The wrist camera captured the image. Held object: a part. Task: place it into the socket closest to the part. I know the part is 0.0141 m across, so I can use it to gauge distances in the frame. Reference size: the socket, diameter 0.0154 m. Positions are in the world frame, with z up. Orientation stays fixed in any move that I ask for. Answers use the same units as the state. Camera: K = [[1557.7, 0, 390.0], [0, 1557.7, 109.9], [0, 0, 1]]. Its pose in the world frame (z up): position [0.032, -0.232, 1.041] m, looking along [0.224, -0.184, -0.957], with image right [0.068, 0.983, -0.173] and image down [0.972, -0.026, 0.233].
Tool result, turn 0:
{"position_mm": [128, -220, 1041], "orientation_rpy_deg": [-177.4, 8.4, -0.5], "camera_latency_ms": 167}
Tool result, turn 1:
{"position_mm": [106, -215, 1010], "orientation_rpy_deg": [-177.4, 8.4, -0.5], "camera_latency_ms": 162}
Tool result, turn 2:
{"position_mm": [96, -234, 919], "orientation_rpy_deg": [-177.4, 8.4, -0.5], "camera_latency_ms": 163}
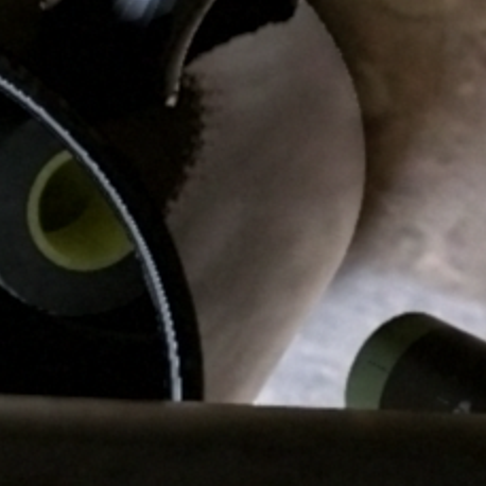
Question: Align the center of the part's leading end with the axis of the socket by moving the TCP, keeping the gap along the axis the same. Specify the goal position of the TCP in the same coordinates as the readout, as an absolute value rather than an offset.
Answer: [94, -236, 921]
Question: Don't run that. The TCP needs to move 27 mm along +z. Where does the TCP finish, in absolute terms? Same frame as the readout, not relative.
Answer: [96, -234, 946]
